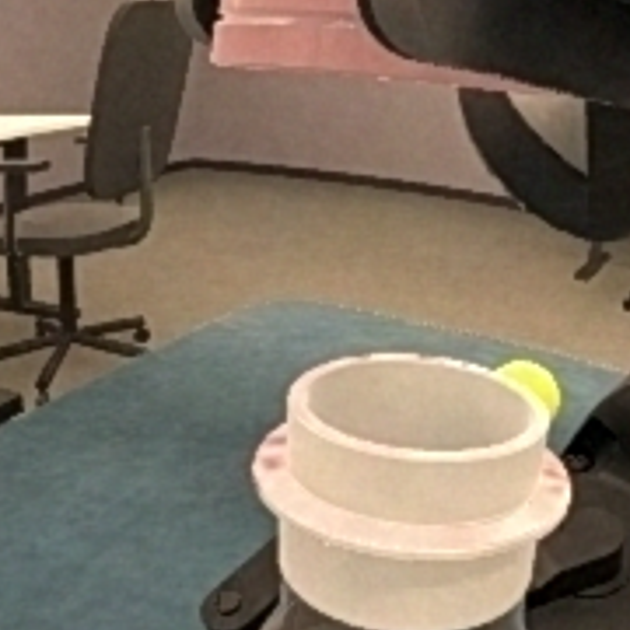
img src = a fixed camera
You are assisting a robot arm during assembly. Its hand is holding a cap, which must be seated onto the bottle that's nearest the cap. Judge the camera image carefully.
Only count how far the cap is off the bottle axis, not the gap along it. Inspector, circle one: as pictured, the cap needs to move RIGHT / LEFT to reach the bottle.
Right
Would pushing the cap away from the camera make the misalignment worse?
No
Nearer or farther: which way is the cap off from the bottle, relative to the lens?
Nearer
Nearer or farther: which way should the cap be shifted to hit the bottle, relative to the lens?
Farther
